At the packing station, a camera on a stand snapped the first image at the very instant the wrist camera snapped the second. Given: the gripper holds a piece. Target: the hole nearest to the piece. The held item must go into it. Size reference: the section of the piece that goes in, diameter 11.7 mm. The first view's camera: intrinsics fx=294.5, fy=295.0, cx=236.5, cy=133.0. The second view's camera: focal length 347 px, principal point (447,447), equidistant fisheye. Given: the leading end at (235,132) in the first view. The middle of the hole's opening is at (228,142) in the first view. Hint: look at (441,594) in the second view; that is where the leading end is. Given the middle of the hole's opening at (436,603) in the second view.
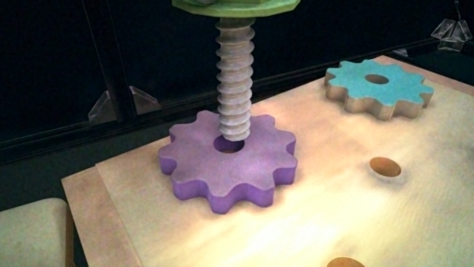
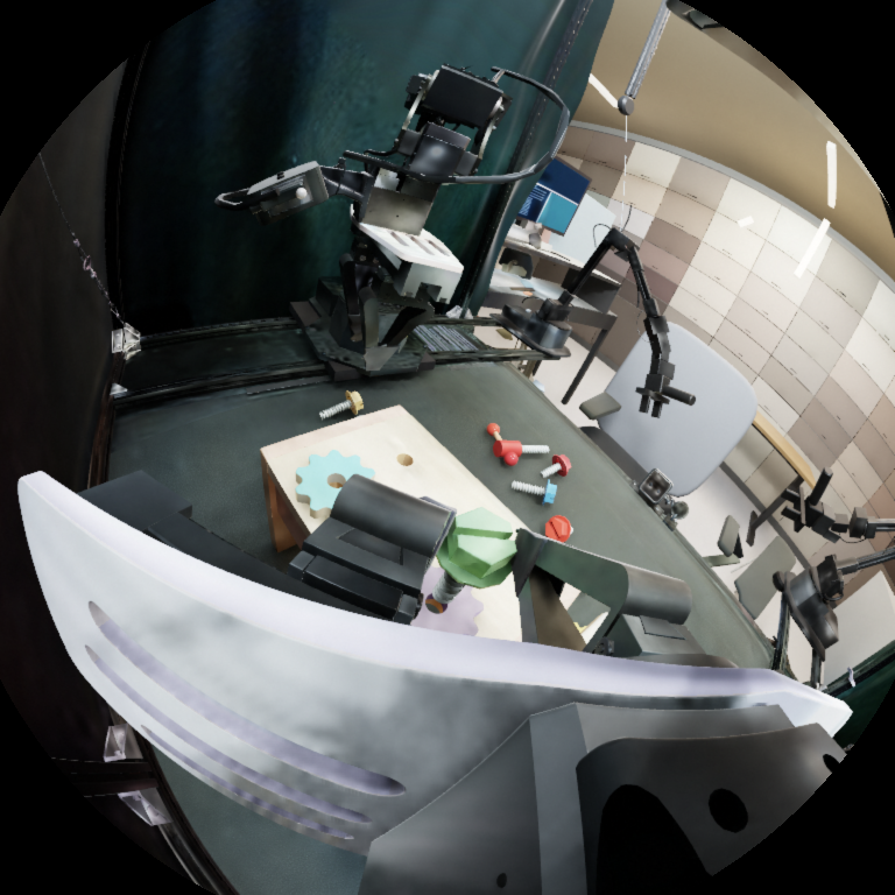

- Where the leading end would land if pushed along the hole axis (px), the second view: (438,598)
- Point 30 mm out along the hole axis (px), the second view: (455,579)
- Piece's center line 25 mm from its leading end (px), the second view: (457,572)
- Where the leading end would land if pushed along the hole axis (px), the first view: (235,145)
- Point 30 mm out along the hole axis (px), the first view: (227,70)
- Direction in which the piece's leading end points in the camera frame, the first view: [-0.01, 0.80, 0.60]
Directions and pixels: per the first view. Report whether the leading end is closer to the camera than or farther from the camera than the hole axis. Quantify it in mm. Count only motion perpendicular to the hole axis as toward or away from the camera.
1 mm closer
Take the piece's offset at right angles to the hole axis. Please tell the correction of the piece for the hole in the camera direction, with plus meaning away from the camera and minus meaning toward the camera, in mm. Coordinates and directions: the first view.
+1 mm
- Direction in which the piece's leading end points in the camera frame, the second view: [-0.30, 0.72, 0.62]
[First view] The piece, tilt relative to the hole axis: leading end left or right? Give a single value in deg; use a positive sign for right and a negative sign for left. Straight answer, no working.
-1
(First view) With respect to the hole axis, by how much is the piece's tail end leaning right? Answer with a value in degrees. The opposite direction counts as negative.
1
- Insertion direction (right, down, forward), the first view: [0.00, 0.80, 0.60]
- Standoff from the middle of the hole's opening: 6 mm
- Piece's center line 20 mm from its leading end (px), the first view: (235,83)
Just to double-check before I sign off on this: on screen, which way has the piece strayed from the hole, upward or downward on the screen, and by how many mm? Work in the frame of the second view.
Upward, 3 mm
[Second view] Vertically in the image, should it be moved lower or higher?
Lower
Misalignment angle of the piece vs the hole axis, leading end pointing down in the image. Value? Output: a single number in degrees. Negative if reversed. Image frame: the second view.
1
